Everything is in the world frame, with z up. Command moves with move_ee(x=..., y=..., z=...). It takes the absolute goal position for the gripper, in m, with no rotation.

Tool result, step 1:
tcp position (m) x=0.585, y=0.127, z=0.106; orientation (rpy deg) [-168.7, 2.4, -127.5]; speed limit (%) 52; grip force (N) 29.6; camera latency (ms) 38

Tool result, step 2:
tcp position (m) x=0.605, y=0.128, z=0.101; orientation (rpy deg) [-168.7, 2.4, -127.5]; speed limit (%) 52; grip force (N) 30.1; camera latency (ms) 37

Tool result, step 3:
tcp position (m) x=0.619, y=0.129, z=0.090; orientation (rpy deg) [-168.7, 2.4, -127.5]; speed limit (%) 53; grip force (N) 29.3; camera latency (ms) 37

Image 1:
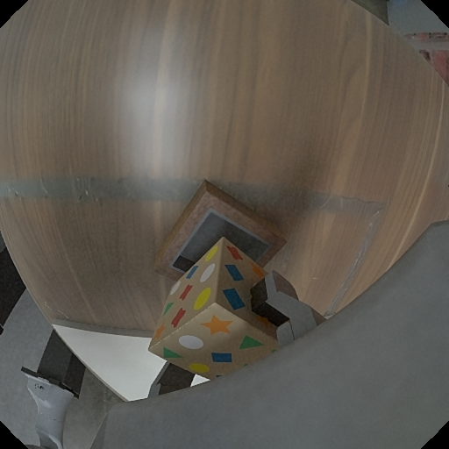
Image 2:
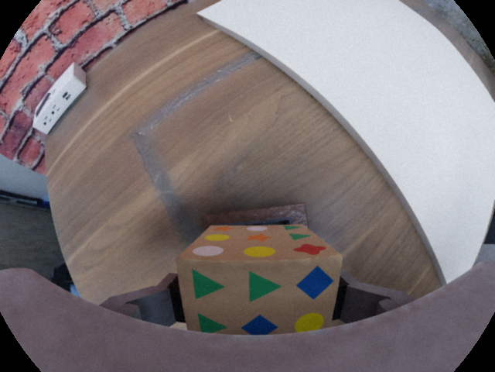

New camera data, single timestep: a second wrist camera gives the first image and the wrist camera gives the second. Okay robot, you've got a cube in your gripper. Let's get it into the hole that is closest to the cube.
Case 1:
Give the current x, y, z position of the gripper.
x=0.619, y=0.129, z=0.090
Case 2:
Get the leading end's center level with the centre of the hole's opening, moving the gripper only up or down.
move_ee(x=0.619, y=0.129, z=0.058)
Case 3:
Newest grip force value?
29.3 N
